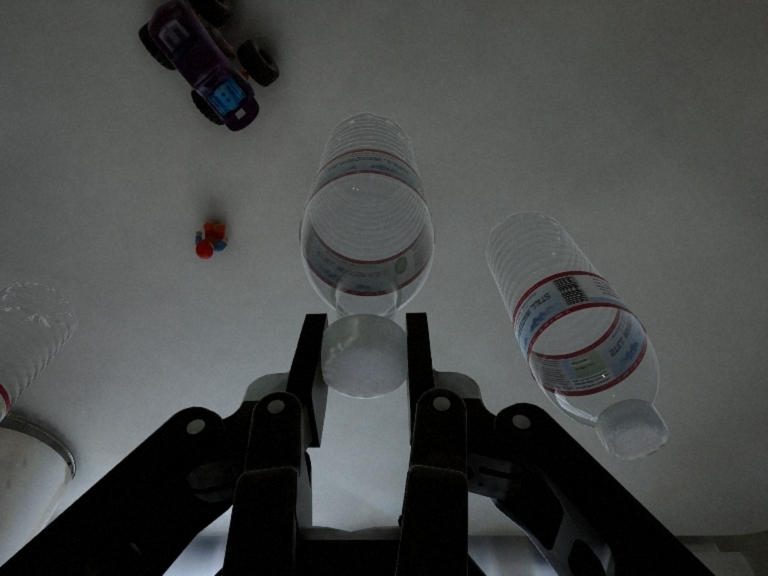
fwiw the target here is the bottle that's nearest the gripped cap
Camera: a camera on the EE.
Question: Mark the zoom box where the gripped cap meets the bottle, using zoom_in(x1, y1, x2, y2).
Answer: zoom_in(280, 260, 450, 430)
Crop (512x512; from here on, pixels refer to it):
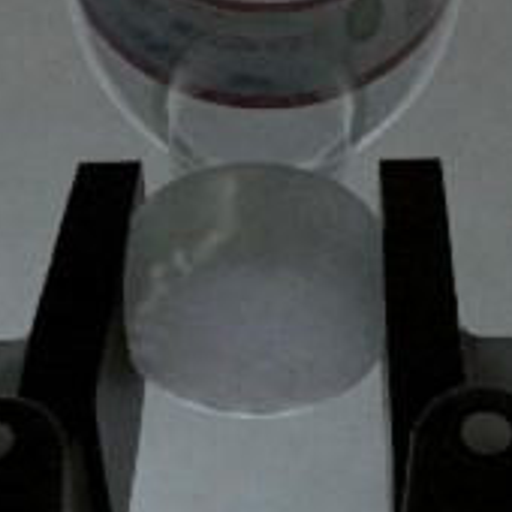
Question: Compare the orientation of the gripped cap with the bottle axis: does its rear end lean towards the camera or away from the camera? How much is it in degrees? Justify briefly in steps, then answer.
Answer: If it were straight, the gripped cap would be seen about 39° from end-on
It's seen about 47° from end-on
Its rear end leans 47 - 39 = 8° away from the camera, so its leading end points towards the camera
So: 8 degrees away
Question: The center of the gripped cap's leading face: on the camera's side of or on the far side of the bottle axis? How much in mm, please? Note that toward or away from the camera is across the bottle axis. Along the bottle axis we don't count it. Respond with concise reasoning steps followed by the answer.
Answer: Leading end at (256, 256), bottle at (258, 153)
Gap along the axis ≈ 22.8 mm
Pushed straight on, it lands at (261, 136)
Its miss has a component of 17.5 px towards the camera
Scale that way ≈ 6.78 px/mm
Offset = 17.5 / 6.78 = 2.6 mm
So: 2.6 mm to the camera's side
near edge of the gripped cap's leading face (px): (260, 158)
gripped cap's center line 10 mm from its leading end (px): (253, 328)
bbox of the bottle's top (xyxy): [167, 75, 350, 225]
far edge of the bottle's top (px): (255, 227)
